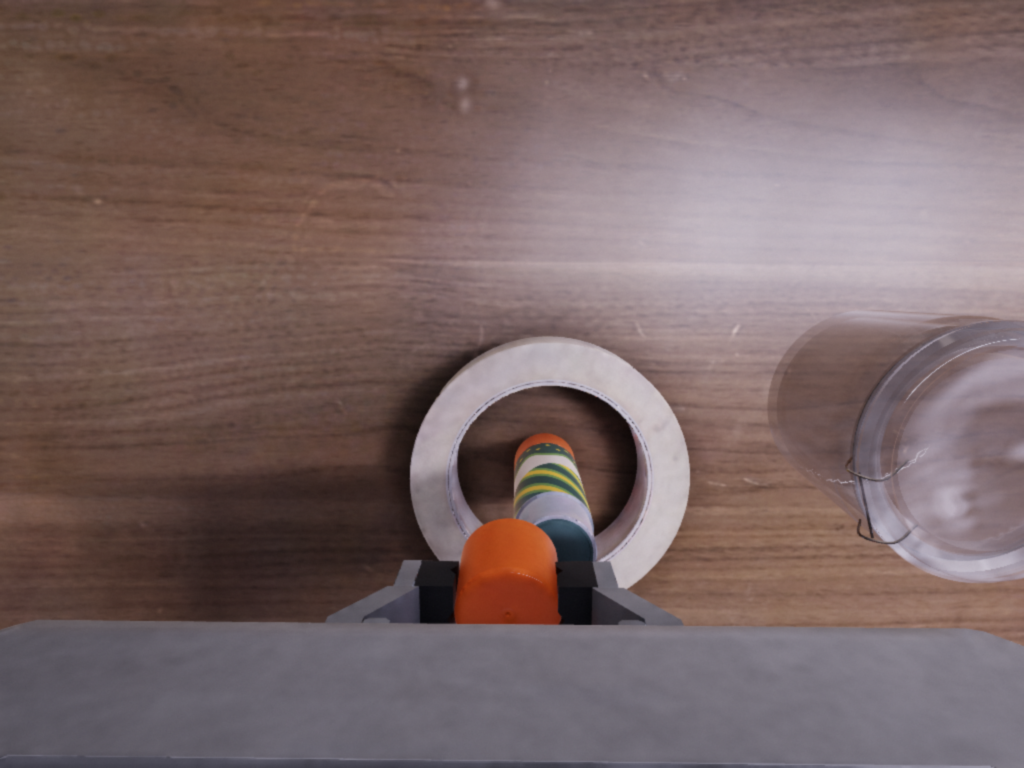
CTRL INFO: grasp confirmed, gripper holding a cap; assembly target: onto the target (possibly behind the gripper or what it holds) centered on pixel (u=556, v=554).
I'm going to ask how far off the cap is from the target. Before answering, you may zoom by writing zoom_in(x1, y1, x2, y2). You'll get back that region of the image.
zoom_in(360, 430, 680, 750)
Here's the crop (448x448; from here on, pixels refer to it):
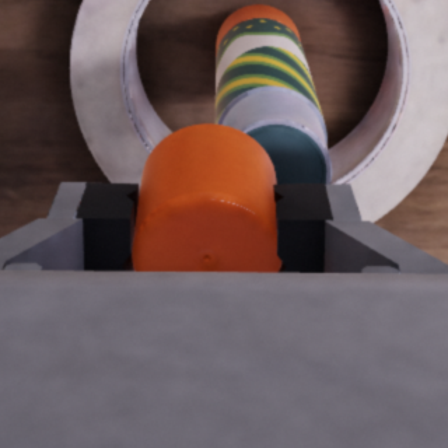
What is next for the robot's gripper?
Tilt the cap's rear end 8 degrees closer to the camera, pivoting on its leading end. Move the cap 13.8 mm right and 5.7 mm farther from the camera. Then push it straight on.
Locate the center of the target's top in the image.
[275, 173]
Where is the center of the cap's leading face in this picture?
[208, 183]
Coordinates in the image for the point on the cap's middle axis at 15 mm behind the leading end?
[207, 228]
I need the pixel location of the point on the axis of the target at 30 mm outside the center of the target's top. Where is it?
[284, 241]
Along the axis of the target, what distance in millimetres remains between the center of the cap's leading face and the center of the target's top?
15.5 mm
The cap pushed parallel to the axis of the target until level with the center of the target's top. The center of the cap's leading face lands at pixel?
[209, 152]
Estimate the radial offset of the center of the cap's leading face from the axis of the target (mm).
14.9
